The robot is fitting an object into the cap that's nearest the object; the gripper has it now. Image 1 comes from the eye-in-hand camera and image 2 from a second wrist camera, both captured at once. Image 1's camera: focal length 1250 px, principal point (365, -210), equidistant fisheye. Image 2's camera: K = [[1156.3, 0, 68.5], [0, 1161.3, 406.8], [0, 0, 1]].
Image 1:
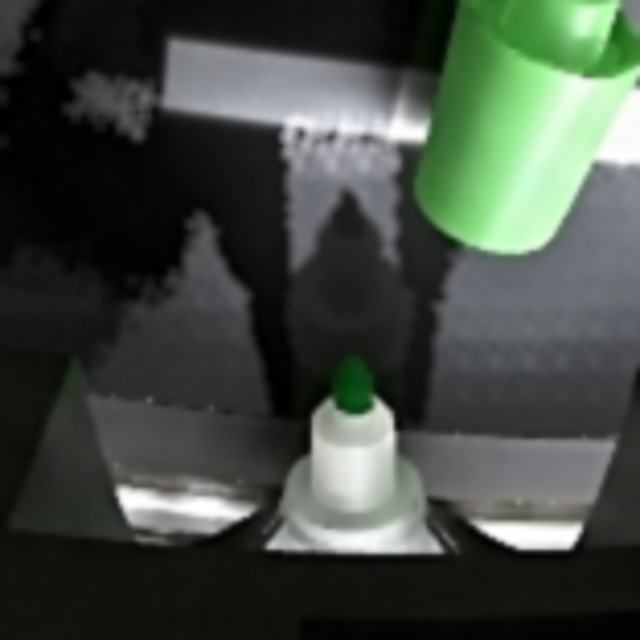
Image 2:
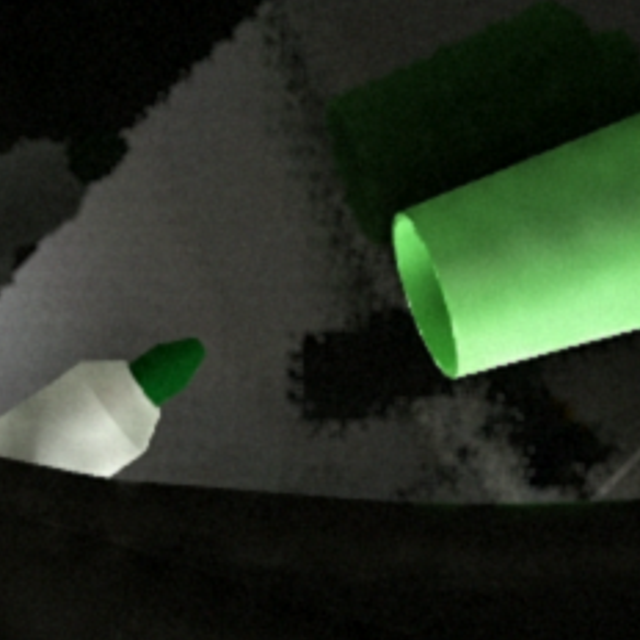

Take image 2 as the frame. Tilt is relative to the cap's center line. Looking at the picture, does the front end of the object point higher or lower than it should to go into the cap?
higher
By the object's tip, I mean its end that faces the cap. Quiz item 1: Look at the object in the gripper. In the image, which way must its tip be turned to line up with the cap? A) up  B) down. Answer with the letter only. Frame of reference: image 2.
B
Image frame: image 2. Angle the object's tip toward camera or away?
away
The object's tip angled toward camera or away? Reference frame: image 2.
toward
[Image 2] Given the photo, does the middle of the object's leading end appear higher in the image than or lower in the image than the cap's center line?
higher
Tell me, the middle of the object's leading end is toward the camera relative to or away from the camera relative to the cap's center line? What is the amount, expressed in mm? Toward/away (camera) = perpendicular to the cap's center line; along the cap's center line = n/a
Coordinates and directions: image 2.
10.5 mm toward
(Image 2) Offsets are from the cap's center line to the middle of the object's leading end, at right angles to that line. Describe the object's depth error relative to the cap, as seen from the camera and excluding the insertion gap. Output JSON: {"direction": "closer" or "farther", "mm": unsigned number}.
{"direction": "closer", "mm": 10.5}
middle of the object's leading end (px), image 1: (352, 360)
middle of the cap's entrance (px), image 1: (486, 203)
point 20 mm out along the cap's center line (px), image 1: (431, 335)
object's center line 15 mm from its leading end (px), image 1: (353, 460)
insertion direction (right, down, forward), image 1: [0.25, -0.91, -0.32]
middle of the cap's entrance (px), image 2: (424, 295)
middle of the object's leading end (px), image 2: (202, 344)
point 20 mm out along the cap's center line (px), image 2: (212, 368)
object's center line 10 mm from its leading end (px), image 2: (104, 413)
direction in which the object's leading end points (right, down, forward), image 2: [0.80, -0.57, -0.18]
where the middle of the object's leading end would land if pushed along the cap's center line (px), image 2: (442, 261)
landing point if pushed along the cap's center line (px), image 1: (403, 222)
